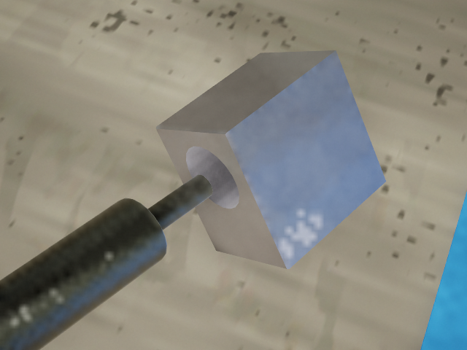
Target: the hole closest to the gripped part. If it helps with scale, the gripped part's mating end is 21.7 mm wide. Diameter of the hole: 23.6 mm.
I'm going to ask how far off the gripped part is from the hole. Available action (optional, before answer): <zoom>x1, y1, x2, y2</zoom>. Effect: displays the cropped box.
<zoom>20, 60, 310, 350</zoom>
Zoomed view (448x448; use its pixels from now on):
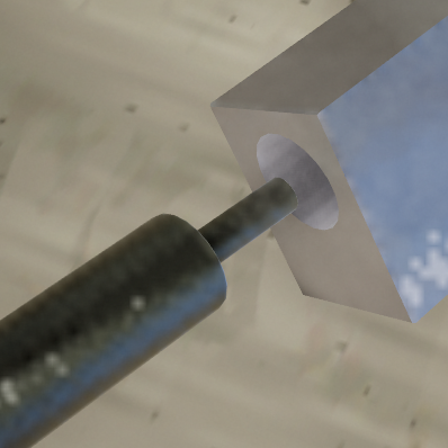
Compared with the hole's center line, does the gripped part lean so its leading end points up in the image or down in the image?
down
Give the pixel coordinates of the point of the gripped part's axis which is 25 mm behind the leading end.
(194, 257)
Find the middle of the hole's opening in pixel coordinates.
(296, 182)
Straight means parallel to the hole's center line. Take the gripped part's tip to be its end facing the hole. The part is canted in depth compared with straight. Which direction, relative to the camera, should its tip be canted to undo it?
Toward the camera
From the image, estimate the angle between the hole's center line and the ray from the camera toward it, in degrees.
63 degrees
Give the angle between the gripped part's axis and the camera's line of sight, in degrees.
61 degrees
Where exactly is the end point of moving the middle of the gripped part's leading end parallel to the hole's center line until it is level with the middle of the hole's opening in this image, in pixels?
(297, 183)
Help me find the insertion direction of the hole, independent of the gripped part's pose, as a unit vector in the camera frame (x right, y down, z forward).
[0.69, -0.54, 0.48]
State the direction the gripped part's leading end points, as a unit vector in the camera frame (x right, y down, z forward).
[0.70, -0.50, 0.52]
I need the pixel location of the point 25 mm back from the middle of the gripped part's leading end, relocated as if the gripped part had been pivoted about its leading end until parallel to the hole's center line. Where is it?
(195, 263)
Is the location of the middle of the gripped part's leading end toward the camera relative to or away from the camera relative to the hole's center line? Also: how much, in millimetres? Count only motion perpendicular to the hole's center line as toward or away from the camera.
0 mm
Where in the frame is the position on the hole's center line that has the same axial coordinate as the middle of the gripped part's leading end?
(284, 192)
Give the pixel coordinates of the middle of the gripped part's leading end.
(284, 193)
